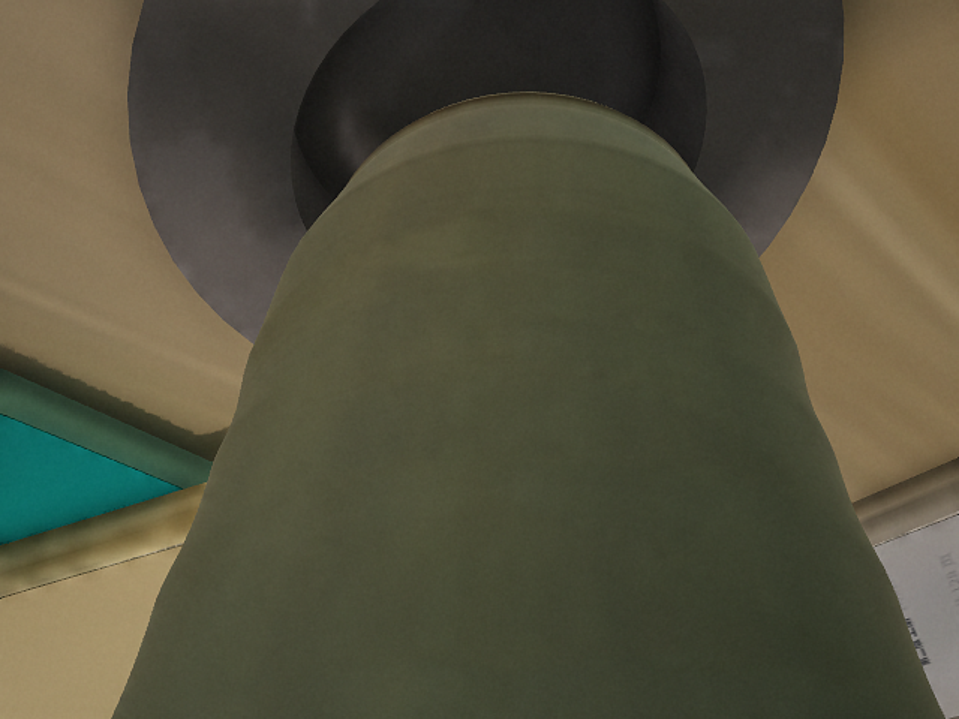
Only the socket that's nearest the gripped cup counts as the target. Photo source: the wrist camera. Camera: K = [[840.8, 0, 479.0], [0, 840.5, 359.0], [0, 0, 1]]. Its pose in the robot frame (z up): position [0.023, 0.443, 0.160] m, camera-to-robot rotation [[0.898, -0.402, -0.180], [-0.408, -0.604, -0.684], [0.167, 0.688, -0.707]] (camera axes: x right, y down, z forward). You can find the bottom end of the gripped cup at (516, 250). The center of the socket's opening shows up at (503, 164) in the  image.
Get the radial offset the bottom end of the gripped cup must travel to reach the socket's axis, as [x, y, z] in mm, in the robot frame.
[3.5, 6.5, 0.0]

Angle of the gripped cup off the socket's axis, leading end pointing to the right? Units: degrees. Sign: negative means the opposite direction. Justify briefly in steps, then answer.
Leading end at (516, 250)
50 mm back along its center line: (518, 487)
If it were straight, that would be at (593, 480)
The difference has a component of 72.8 px to the left
At about 7.71 px/mm, that's 72.8 / 7.71 = 9.4 mm
Its back end leans asin(9.4 / 50) = 11° that way, so its leading end points to the right
Answer: 11

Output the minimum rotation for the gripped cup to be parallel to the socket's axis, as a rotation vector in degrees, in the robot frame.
[4, 10, 0]

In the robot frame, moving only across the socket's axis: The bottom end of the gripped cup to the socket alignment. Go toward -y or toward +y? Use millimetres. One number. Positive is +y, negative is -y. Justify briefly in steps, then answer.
Move to the right ≈ 2.6 mm, along [0.99, -0.13, 0.00]
Move away from the viewer ≈ -6.9 mm, along [-0.13, -0.99, 0.00]
y: 2.6 × -0.13 + -6.9 × -0.99 = 6.5 mm
Answer: 6.5

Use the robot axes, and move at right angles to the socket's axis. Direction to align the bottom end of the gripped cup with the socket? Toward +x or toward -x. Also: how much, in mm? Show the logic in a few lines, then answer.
Move to the right ≈ 2.6 mm, along [0.99, -0.13, 0.00]
Move away from the viewer ≈ -6.9 mm, along [-0.13, -0.99, 0.00]
x: 2.6 × 0.99 + -6.9 × -0.13 = 3.5 mm
Answer: 3.5 mm +x

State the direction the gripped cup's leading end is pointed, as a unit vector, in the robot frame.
[0.18, -0.07, -0.98]

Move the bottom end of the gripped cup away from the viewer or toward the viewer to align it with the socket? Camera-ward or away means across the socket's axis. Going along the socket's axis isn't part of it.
Toward

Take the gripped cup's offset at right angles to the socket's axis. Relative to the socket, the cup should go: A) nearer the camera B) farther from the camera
A
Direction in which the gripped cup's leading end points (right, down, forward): [0.03, -0.71, 0.71]
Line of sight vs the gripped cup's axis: 38°
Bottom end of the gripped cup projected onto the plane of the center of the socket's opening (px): (499, 199)
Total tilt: 11°
